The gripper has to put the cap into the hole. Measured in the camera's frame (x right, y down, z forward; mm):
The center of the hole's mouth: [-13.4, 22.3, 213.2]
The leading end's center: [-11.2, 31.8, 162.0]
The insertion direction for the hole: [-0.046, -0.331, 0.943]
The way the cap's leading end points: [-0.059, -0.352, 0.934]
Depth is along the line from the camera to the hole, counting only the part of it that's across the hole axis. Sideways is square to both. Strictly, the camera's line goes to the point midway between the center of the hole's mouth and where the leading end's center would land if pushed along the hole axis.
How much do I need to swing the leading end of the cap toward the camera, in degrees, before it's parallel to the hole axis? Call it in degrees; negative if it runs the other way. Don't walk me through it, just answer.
-1
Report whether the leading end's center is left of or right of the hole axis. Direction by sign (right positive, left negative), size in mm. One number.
-0.6
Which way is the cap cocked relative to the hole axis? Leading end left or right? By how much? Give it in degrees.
1° left
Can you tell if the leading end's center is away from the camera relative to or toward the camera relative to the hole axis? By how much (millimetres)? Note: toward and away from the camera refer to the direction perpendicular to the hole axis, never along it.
8.0 mm toward
